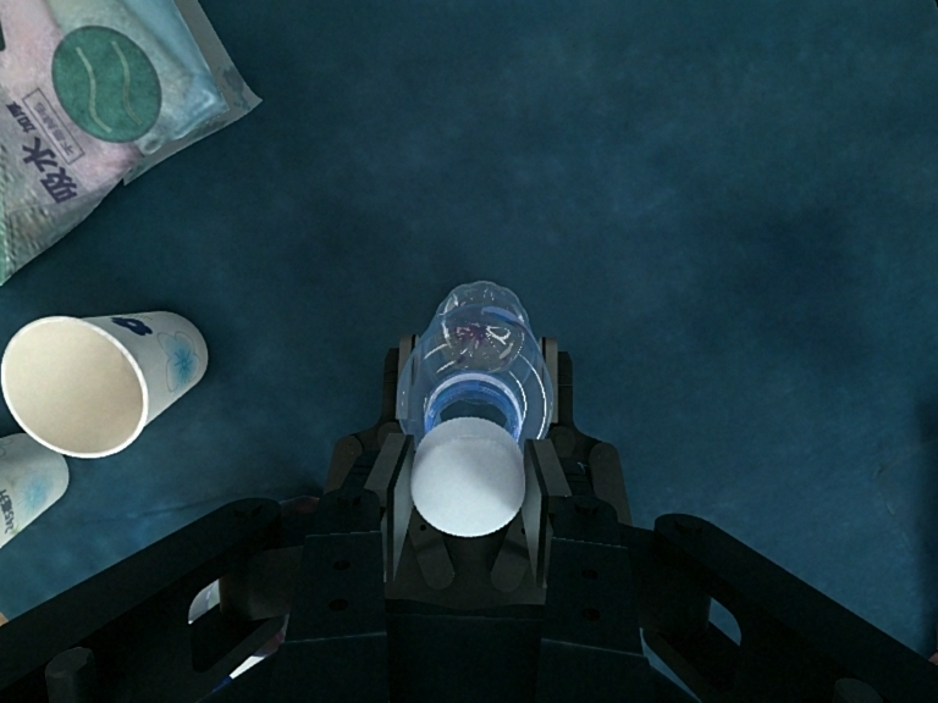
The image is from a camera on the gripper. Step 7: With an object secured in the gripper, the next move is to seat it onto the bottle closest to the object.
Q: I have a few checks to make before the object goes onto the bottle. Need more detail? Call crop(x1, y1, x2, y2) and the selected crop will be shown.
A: crop(410, 320, 620, 530)
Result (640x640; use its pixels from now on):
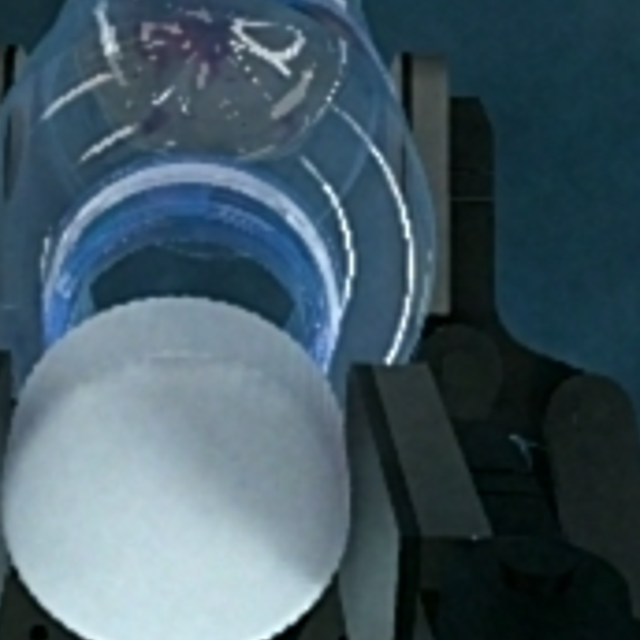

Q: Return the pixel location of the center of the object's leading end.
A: (177, 448)

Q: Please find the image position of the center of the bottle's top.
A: (186, 355)

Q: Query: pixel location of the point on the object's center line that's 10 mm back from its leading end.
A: (175, 505)

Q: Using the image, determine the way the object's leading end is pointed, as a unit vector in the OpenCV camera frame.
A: [0.02, -0.31, 0.95]

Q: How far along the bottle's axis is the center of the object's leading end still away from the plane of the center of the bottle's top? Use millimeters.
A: 11 mm

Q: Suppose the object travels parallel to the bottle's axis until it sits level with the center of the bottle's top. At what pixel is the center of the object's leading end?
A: (182, 402)

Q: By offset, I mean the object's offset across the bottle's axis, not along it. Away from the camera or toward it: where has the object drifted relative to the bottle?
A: Away from it

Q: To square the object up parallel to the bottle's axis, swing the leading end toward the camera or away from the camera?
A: Away

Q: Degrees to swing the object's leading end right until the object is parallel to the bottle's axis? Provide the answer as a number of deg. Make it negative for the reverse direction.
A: 1
